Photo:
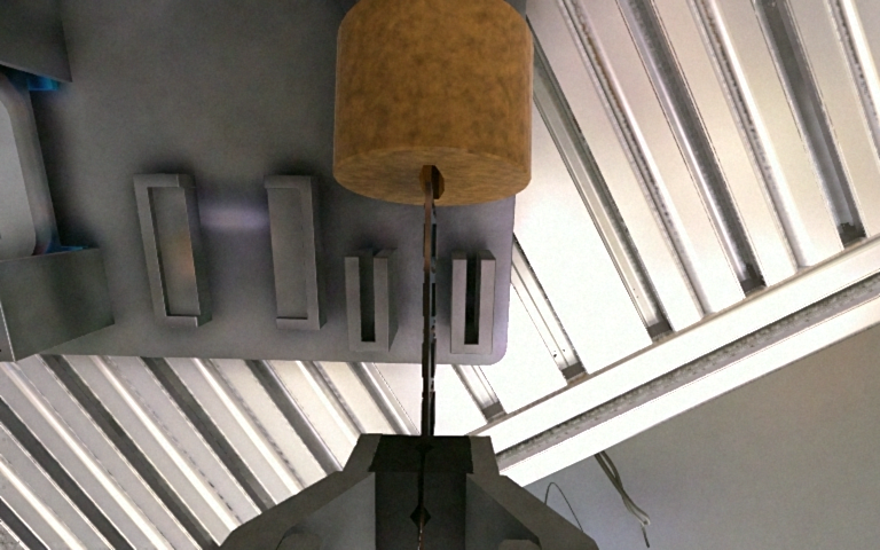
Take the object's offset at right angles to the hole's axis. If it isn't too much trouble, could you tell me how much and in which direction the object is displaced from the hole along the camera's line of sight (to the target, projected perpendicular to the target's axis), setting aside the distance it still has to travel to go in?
2.7 mm toward the camera
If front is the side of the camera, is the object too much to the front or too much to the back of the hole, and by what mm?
Too much to the front, 2.7 mm.
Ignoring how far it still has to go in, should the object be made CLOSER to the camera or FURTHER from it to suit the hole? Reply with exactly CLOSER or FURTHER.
FURTHER
